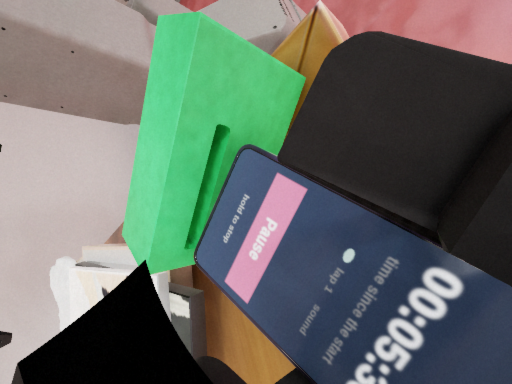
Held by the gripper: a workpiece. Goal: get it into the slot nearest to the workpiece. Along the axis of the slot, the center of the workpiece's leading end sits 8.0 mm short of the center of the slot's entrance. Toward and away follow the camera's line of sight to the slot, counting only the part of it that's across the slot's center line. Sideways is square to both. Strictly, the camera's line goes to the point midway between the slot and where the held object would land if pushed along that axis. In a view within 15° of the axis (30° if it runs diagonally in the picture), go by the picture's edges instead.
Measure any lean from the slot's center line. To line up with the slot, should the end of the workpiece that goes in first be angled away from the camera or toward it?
away
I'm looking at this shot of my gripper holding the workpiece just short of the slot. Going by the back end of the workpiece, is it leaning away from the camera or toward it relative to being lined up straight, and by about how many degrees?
Away from the camera, 9°
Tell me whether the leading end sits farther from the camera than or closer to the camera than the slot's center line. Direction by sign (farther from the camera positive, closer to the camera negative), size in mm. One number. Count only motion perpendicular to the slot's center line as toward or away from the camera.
+5.4
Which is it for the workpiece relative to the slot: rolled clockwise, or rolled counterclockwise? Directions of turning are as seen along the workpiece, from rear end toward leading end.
clockwise
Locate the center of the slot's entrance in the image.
x=206, y=192
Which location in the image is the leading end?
x=218, y=203
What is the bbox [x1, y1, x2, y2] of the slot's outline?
[184, 124, 229, 249]
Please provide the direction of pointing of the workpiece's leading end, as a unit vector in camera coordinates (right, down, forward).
[-0.73, -0.47, 0.50]
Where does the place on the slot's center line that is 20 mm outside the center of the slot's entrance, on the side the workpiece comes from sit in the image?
x=225, y=208
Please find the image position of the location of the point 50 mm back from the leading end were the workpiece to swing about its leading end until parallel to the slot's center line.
x=279, y=254
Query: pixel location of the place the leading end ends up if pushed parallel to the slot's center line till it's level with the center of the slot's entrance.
x=211, y=196
